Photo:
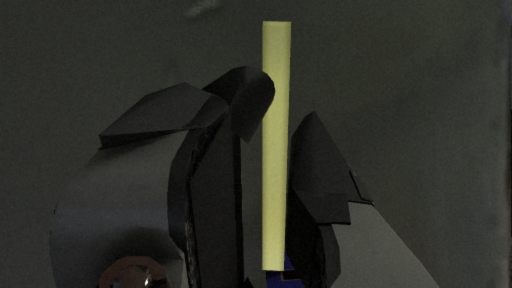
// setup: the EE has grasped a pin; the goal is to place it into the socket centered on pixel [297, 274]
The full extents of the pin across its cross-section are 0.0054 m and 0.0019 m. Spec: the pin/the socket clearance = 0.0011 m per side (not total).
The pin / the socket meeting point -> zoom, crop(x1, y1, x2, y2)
crop(200, 118, 370, 288)
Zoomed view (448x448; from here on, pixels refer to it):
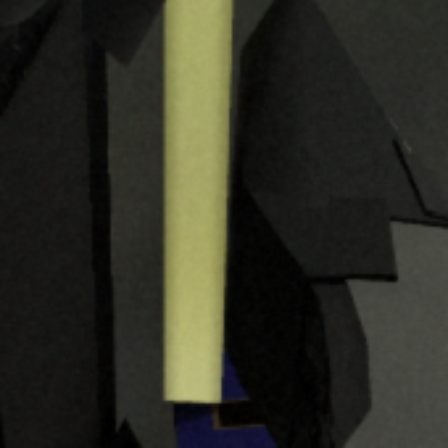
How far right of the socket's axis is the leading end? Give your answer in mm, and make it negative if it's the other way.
-6
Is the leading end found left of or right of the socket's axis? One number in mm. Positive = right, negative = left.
-6
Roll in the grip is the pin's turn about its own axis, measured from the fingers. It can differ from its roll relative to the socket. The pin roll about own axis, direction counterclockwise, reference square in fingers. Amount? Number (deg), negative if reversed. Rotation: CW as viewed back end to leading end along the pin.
-2
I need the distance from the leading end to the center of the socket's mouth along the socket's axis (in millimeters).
1 mm
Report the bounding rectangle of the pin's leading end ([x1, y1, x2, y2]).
[164, 385, 221, 402]
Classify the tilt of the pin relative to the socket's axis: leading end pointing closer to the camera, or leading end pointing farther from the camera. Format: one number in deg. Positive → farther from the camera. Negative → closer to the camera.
13
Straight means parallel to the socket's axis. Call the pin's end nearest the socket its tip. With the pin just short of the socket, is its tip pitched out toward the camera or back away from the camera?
Back away from the camera
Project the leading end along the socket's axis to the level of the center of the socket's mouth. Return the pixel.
x=193, y=404
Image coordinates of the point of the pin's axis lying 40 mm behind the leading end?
x=198, y=52
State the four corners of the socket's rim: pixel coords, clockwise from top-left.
x=217, y=402, x=295, y=397, x=300, y=422, x=220, y=427
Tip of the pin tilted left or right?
Left
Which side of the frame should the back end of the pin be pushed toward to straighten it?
Left
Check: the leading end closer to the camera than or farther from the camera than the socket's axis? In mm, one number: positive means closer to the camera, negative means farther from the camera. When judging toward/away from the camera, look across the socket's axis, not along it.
-2
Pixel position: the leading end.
x=193, y=394
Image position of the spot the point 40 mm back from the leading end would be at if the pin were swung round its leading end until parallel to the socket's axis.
x=173, y=4
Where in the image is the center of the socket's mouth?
x=258, y=412
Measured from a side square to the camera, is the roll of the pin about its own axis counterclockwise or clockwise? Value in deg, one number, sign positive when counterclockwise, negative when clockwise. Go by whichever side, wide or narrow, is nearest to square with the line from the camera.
-1
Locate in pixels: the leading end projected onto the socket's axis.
x=257, y=402
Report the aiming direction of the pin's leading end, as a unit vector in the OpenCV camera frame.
[0.01, 0.82, 0.57]
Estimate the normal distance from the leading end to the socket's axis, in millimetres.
6 mm
